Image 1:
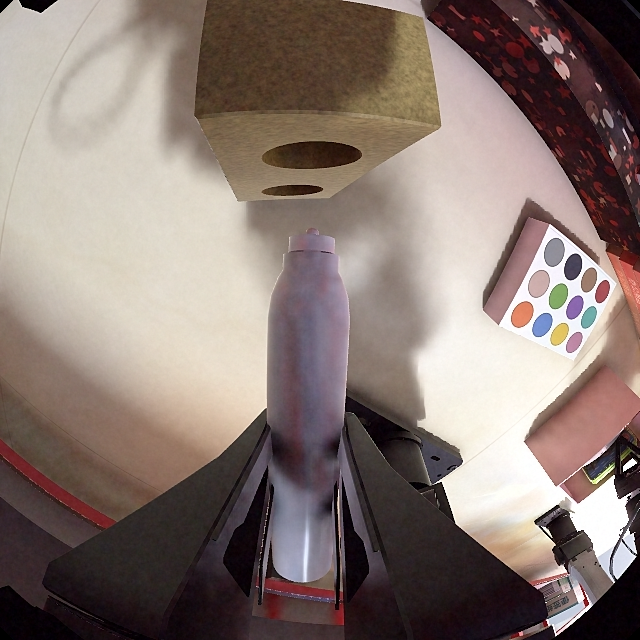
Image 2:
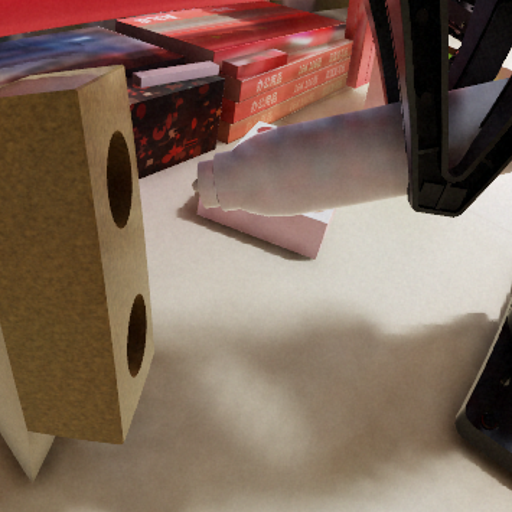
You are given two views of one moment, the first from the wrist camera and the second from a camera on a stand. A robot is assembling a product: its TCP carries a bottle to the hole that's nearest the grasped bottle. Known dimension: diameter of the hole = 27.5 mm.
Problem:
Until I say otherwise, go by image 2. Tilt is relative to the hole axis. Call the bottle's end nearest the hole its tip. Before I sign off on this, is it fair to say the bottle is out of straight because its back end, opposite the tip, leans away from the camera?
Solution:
No
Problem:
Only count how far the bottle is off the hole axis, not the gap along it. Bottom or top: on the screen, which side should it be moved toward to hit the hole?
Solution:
top
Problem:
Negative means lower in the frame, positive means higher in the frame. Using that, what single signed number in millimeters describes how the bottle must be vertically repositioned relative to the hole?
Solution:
+3 mm
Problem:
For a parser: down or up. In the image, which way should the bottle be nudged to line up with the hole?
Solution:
up
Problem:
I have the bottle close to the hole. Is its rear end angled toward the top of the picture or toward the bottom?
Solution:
Top
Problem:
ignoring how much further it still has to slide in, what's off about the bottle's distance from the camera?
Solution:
it's too far
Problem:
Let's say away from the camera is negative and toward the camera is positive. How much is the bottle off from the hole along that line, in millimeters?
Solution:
-1 mm
